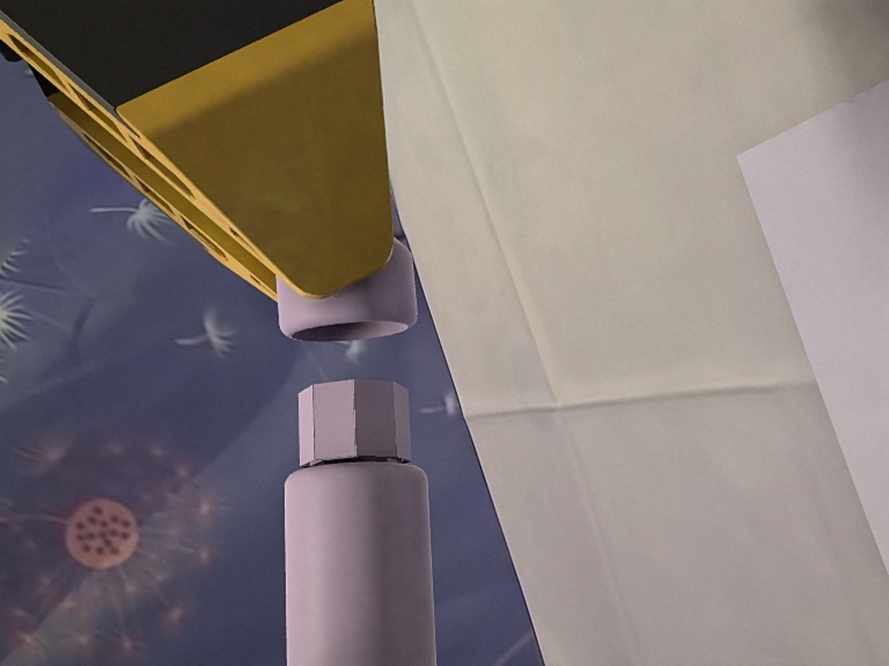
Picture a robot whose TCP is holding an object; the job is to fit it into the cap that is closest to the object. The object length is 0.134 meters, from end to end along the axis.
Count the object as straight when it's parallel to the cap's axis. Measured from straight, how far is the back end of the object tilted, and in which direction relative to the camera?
7°, toward the camera

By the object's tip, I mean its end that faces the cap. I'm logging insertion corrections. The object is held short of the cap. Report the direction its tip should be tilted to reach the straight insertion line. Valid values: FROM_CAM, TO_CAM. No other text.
TO_CAM

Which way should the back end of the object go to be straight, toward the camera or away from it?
Away from the camera, by 7°.

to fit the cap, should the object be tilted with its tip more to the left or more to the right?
left

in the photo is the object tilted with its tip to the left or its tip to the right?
right

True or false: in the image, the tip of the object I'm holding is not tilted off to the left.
True
